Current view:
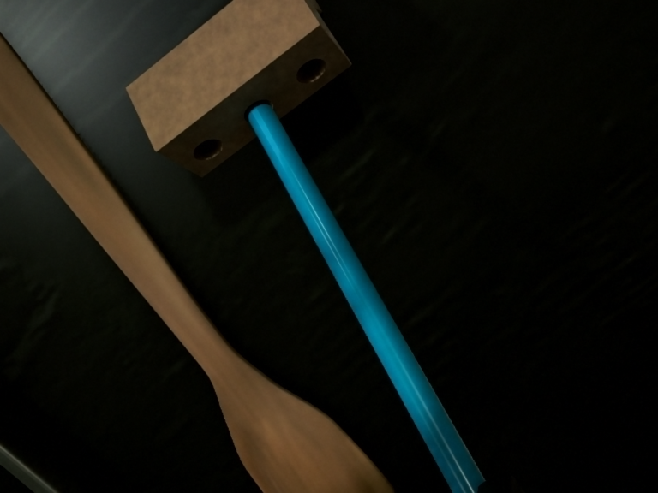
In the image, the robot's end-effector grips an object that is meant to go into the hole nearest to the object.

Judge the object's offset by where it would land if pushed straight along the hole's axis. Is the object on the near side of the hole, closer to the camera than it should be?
Yes
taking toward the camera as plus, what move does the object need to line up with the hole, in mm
-2.7 mm
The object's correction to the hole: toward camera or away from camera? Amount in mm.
Away from camera, 2.7 mm.
